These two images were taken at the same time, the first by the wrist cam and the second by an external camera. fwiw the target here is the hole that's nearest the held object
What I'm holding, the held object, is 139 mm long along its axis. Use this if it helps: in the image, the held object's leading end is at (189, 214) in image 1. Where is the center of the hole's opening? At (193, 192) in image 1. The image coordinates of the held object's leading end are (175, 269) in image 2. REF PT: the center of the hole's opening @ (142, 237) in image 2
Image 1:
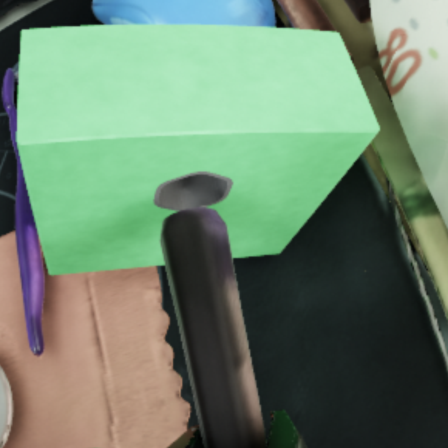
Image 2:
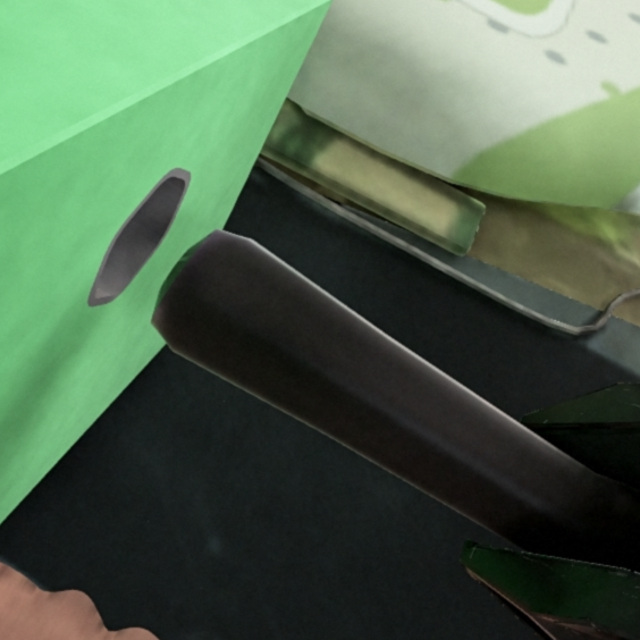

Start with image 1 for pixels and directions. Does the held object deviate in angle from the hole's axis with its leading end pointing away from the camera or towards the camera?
towards
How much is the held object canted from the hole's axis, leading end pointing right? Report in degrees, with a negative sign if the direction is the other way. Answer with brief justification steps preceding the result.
Leading end at (189, 214)
50 mm back along its center line: (224, 390)
If it were straight, that would be at (221, 390)
The difference has a component of 2.9 px right
At about 3.87 px/mm, that's 2.9 / 3.87 = 0.7 mm
Its rear end leans asin(0.7 / 50) = 1° that way, so its leading end points left
Answer: -1
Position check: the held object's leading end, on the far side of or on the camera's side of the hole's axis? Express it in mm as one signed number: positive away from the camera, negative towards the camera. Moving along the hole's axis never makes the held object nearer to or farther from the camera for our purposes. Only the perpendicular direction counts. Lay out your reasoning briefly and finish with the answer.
Image 1: leading end at (189, 214), hole at (193, 192)
Image 2: leading end at (175, 269), hole at (142, 237)
Let g be the gap along the axis, d the offset away from image 1's camera, and s the offset to the right in image 1
s ≈ -2.2 mm
In image 1 it looks 5.7 mm out along the axis: 0.89 g + 0.46 d = 5.7
In image 2 it looks 1.5 mm across the axis (down is positive): 0.61 d - 0.79 s = 1.5
Solving: g = 6.6 mm, d = -0.4 mm
Answer: -0.4
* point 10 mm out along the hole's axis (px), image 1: (198, 223)
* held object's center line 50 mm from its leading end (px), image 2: (466, 451)
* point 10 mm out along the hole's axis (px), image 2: (205, 274)
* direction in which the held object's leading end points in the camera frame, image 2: [-0.81, -0.55, -0.20]
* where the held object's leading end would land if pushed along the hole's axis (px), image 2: (133, 245)
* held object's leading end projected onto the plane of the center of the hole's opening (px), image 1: (185, 193)
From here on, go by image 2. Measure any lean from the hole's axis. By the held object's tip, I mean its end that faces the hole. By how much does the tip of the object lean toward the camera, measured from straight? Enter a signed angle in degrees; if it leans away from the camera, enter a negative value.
4°
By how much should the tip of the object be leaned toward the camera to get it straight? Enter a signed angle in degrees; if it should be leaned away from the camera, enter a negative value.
-4°
